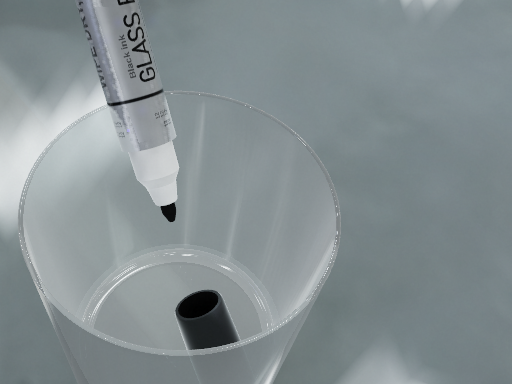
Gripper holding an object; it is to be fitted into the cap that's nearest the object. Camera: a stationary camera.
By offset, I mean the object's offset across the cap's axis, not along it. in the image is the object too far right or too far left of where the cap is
too far right
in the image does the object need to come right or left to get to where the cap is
left
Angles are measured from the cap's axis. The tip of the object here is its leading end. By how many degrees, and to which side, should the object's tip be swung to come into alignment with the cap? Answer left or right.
4 degrees, right
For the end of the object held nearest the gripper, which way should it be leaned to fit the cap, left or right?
left
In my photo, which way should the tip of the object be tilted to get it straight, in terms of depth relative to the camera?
Away from the camera
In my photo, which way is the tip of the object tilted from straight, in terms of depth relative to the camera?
Toward the camera
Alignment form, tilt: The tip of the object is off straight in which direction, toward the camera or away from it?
The tip is off straight by 6° toward the camera.
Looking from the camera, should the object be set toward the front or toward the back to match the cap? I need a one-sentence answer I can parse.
It should be set toward the back.
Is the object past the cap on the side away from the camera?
No
